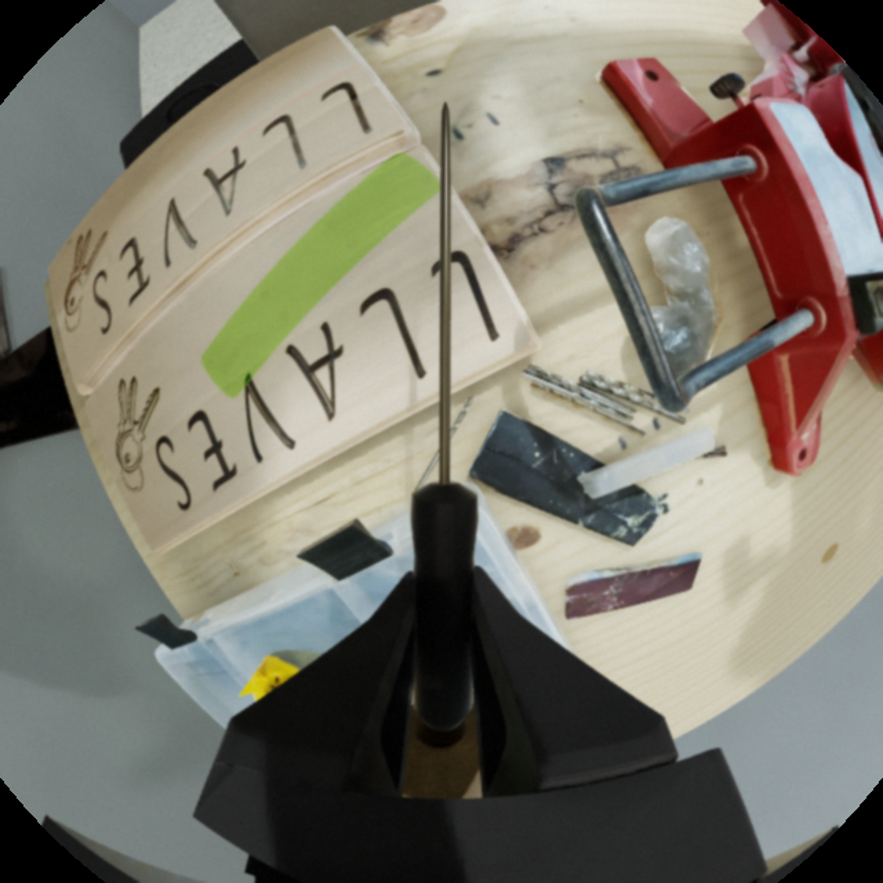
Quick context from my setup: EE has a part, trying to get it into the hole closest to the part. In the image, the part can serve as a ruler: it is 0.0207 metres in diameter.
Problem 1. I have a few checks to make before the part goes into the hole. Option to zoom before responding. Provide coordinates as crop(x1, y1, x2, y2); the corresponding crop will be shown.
crop(310, 490, 610, 790)
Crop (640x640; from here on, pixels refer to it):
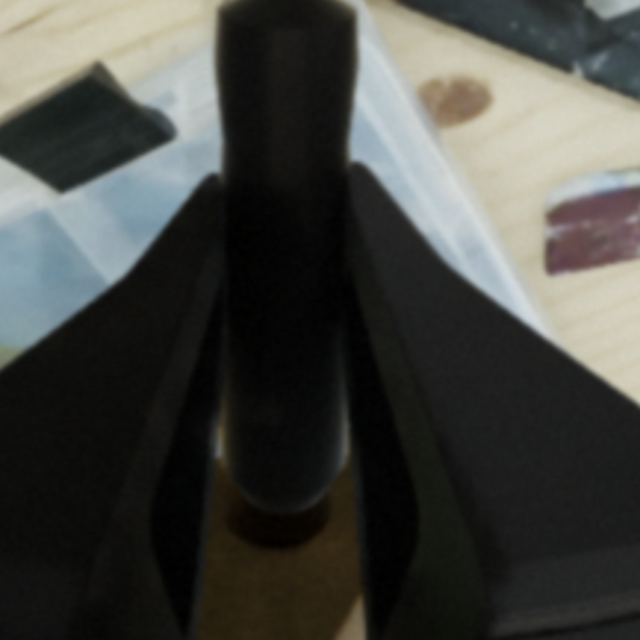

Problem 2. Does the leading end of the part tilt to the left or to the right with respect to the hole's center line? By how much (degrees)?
1 deg left

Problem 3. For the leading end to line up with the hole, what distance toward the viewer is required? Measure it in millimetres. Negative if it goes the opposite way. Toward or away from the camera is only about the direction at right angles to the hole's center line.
-11

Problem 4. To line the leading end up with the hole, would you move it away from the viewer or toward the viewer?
Away

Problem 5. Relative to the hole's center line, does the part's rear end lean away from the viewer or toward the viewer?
Away

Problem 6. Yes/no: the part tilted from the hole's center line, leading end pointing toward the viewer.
Yes

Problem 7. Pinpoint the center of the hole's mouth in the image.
x=276, y=506

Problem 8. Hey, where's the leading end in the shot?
x=283, y=485

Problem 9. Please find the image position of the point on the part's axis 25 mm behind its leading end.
x=283, y=385

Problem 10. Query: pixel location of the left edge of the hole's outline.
x=220, y=507

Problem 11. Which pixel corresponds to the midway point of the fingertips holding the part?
x=285, y=201

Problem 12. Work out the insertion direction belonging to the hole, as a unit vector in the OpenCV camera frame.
[0.02, 0.98, 0.21]

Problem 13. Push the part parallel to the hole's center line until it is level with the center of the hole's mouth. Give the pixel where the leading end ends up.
x=285, y=549

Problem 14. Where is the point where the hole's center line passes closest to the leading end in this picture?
x=273, y=439
